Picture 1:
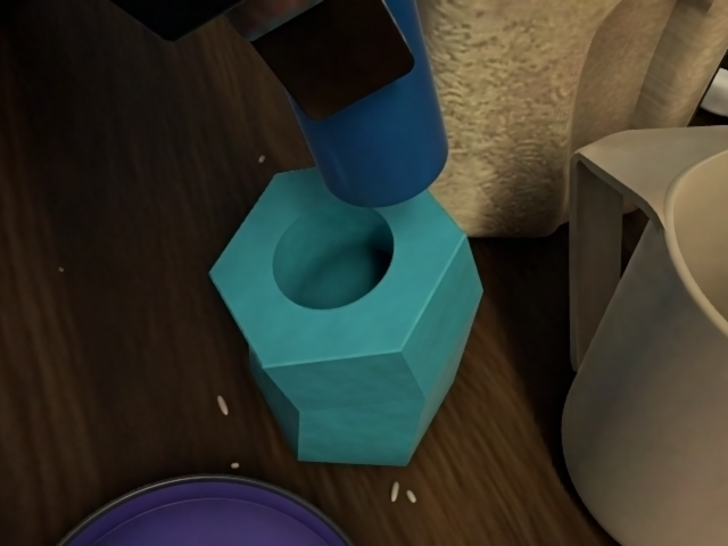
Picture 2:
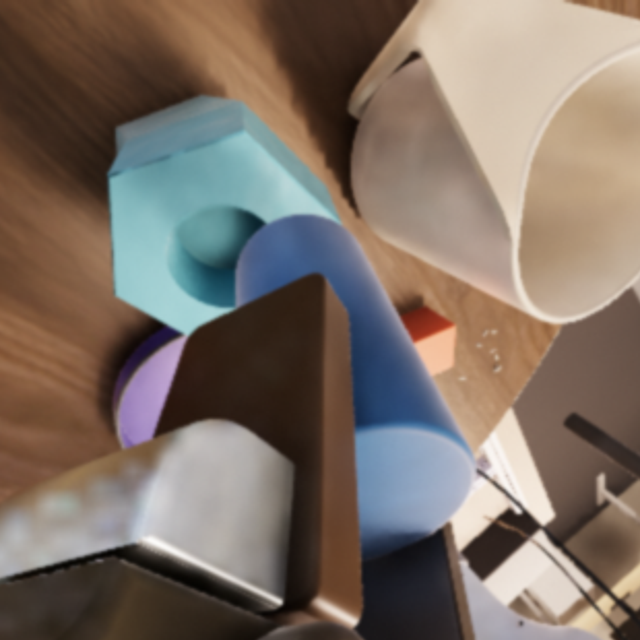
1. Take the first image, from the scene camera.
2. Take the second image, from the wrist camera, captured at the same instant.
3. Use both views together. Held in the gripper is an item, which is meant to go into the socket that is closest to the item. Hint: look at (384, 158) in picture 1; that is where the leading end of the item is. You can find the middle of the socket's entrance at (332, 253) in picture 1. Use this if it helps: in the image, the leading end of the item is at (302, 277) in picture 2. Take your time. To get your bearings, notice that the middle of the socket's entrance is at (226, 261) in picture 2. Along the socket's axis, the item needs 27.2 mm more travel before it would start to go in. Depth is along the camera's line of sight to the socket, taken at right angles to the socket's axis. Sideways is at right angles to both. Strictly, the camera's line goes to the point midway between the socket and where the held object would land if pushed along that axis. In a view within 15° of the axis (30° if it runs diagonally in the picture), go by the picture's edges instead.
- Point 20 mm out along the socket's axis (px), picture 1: (307, 208)
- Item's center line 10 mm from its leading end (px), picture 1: (374, 127)
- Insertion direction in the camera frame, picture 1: [0.26, 0.51, 0.82]
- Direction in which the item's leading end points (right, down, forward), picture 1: [0.24, 0.57, 0.79]
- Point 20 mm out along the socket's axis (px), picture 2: (225, 302)
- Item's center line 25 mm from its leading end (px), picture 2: (319, 342)
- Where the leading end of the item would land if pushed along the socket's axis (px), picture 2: (290, 223)
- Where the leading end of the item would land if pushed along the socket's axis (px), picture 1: (410, 225)

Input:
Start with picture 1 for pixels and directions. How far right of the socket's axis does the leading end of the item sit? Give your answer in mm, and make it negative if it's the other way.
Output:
20.9

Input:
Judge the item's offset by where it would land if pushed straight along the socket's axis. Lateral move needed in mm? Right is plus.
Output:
-20.9 mm

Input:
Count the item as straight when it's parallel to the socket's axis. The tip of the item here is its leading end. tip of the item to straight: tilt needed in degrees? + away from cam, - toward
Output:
+3°

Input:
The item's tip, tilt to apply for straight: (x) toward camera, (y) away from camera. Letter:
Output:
y

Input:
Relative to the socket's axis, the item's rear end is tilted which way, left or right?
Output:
Right
